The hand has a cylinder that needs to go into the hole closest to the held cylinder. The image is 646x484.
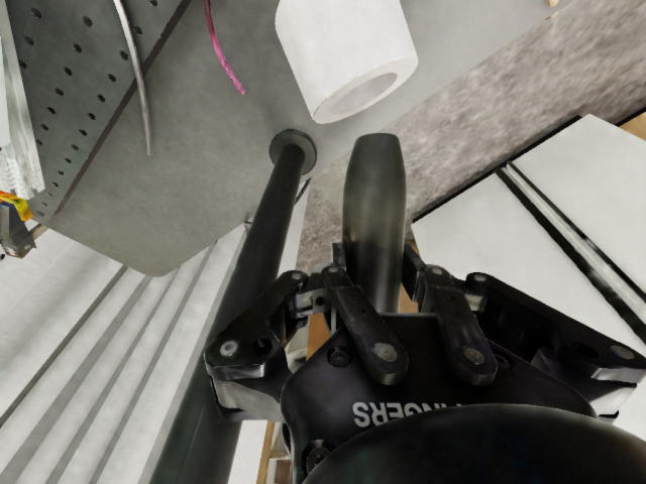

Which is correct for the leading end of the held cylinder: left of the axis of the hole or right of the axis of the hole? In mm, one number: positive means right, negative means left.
-1

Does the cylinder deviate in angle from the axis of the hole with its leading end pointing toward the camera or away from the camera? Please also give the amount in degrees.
8° away

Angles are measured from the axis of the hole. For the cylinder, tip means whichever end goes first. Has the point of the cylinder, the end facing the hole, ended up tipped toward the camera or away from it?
Away from it

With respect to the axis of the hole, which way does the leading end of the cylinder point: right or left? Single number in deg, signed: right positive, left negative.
23

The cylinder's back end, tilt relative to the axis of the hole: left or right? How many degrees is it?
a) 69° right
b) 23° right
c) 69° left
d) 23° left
d

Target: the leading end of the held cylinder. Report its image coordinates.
(376, 137)

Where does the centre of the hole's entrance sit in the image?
(362, 95)

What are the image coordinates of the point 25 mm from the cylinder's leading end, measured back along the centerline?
(374, 180)

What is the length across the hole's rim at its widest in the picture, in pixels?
77

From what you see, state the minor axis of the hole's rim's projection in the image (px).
20

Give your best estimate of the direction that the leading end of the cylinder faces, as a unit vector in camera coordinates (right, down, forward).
[0.01, -0.98, -0.17]

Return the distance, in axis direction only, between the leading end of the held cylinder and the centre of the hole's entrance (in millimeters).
25

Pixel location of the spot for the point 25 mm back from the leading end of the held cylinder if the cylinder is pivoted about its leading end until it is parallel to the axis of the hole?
(391, 176)

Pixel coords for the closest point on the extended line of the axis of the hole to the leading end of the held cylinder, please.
(378, 137)

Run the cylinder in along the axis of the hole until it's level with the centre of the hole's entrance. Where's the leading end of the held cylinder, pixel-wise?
(361, 94)
